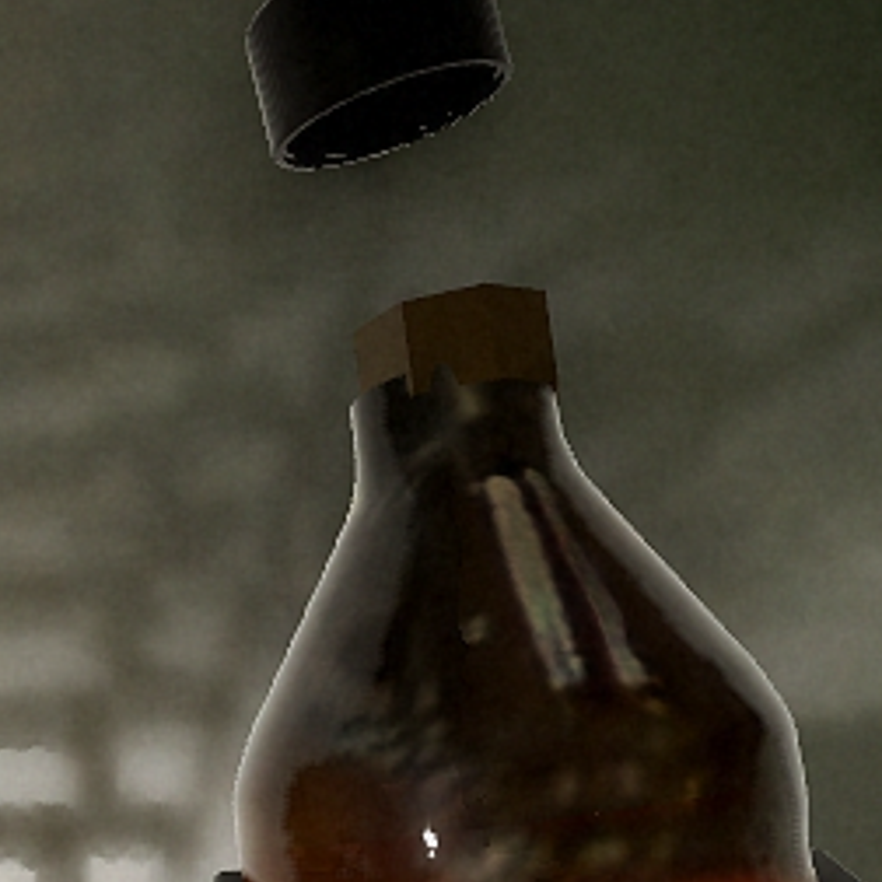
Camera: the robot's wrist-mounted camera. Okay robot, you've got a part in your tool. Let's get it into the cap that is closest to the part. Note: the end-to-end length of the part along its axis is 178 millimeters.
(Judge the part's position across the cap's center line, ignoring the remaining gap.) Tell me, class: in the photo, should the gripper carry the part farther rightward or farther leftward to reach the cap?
It should carry it farther leftward.
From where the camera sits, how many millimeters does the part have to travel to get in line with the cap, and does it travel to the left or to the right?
0.7 mm, to the left
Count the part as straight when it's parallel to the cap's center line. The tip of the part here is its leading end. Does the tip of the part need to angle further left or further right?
Further left
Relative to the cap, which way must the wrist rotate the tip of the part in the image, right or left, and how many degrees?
Left, 6 degrees
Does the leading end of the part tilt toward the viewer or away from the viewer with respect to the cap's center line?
away
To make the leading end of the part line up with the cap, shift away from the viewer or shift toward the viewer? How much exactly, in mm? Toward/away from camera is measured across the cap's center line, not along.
0.4 mm toward
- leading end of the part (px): (449, 322)
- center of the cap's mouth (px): (391, 117)
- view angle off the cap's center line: 75 degrees
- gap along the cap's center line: 25.9 mm
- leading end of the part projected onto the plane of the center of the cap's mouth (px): (396, 116)
